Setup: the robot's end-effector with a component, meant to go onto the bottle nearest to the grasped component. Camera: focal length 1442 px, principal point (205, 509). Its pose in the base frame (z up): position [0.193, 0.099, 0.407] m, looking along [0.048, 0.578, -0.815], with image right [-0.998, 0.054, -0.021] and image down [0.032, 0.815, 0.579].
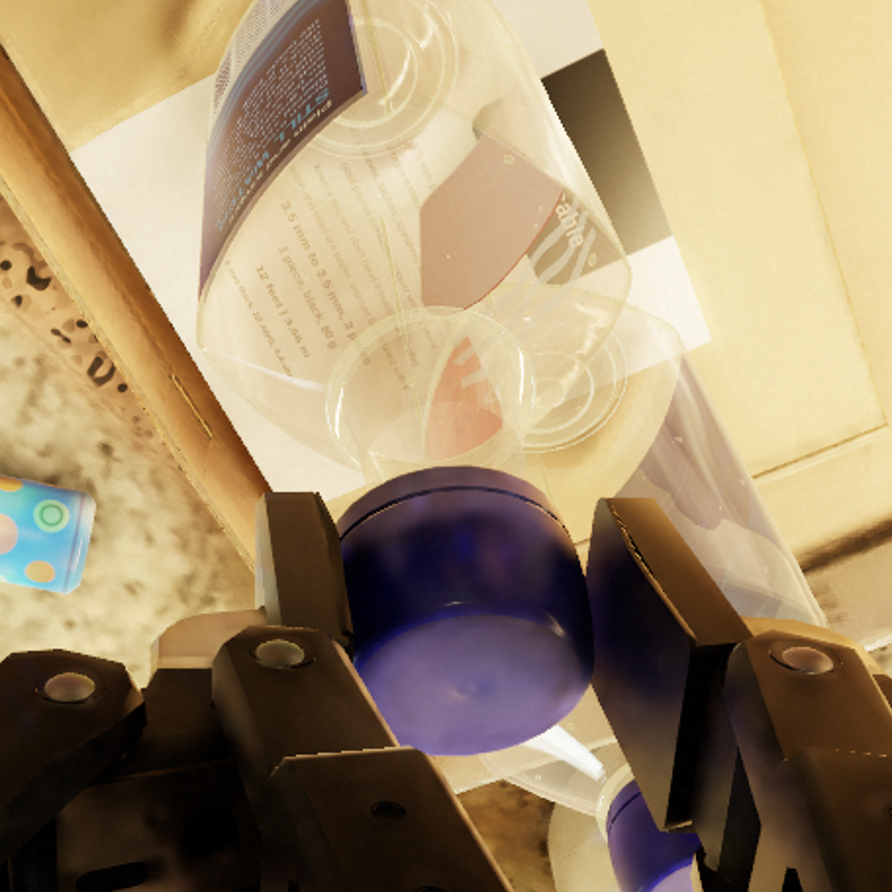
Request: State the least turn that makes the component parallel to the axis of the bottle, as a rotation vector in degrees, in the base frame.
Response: [9, 1, 0]

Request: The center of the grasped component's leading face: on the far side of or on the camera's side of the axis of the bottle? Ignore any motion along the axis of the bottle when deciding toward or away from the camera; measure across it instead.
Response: Camera's side

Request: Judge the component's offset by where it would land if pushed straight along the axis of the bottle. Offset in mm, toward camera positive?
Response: 7 mm

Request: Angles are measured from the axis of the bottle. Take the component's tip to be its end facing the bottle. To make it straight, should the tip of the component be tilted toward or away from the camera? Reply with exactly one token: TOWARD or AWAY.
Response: AWAY

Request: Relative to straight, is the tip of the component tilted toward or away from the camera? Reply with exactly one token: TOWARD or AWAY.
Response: TOWARD

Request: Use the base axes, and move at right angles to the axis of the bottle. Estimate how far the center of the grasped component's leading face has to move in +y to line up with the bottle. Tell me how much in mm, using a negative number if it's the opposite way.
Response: +7

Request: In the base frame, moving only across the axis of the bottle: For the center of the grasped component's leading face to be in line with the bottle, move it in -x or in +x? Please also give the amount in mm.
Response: -x, 3 mm

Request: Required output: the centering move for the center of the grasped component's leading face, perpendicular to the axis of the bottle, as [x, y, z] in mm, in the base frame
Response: [-3.3, 6.8, 0.0]

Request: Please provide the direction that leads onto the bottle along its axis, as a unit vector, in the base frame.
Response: [0.00, 0.00, -1.00]

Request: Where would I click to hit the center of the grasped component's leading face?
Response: (443, 549)

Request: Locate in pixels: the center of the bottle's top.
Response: (443, 471)

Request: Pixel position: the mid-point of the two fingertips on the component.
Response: (454, 561)

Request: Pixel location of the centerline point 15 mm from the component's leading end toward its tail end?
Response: (459, 642)

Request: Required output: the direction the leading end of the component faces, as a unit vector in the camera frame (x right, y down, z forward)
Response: [0.00, -0.70, 0.71]

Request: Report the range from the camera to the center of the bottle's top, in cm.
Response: 20.7 cm

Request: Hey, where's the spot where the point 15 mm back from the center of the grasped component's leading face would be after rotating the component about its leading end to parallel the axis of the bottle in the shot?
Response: (458, 627)

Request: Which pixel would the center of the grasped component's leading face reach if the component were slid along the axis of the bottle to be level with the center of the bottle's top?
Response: (421, 432)

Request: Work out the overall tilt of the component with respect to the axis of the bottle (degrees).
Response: 9°
